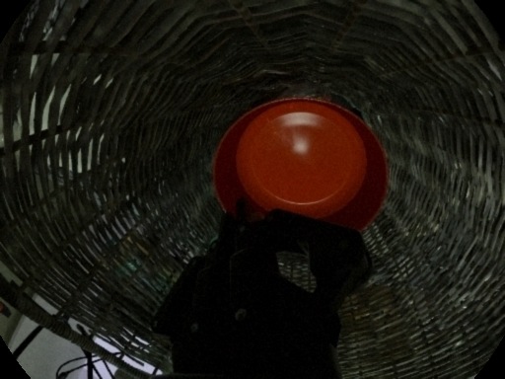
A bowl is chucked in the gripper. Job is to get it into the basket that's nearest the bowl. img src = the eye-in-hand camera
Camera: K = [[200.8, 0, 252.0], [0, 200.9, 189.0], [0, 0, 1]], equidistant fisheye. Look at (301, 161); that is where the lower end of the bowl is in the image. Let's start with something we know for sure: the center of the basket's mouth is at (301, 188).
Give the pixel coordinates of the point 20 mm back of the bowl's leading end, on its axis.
(300, 173)

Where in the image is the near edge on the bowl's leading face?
(300, 106)

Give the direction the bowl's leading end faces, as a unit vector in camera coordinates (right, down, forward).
[0.23, -0.55, 0.80]

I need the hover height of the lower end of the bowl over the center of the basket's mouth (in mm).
6.8

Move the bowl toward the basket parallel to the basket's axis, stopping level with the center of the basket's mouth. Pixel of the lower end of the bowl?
(301, 158)

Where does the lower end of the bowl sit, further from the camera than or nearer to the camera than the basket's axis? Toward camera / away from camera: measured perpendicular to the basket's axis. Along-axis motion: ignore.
nearer

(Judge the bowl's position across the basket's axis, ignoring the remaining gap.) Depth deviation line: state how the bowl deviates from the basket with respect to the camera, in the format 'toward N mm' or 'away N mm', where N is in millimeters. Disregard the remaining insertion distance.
toward 31.7 mm

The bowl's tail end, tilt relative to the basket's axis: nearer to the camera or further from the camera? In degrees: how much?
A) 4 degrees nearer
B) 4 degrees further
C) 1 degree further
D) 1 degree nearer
A

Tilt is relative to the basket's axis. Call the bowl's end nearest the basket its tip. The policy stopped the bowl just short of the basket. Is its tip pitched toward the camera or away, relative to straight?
Its tip is pitched away from the camera.
